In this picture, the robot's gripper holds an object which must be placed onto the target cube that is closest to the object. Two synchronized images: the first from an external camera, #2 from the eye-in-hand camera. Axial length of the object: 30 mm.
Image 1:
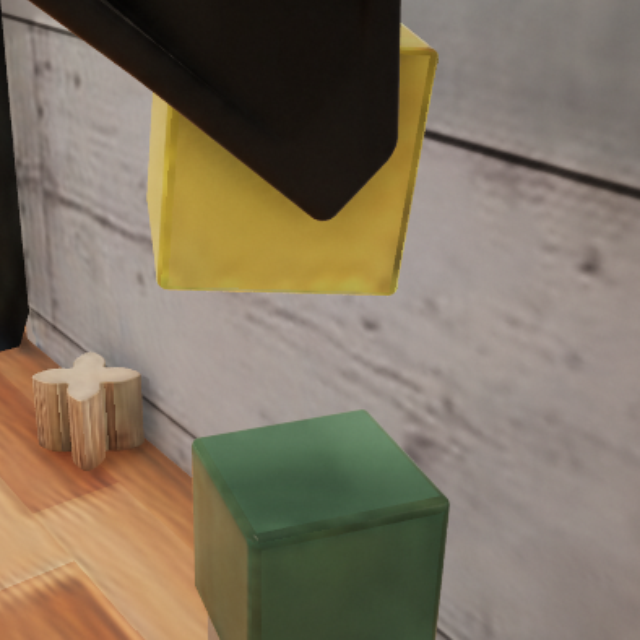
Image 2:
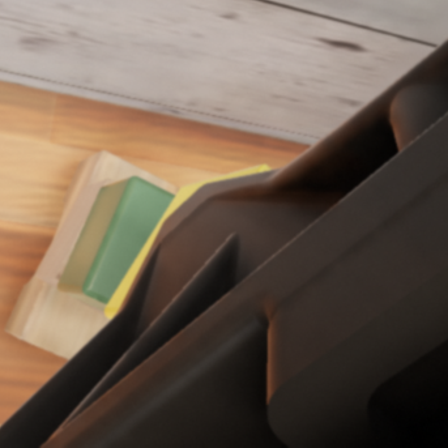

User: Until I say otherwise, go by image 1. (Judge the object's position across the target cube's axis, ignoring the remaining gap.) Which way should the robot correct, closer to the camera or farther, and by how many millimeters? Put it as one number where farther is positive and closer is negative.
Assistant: +1.3 mm
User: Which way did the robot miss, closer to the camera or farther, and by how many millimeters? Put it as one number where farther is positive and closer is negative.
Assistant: -1.3 mm
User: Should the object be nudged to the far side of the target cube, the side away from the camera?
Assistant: Yes
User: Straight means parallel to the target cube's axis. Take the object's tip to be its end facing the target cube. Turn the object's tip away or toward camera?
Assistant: toward
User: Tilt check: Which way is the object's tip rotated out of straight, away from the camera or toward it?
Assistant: The tip is rotated 2° away from the camera.
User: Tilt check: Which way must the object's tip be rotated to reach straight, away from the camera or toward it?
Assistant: The tip must be rotated 2° toward the camera.
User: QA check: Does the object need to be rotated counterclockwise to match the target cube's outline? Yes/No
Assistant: Yes
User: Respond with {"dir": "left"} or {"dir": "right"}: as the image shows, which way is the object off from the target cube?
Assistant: {"dir": "left"}
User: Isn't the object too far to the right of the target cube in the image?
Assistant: No
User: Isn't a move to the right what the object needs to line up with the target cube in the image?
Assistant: Yes
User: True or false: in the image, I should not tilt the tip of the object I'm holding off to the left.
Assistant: True
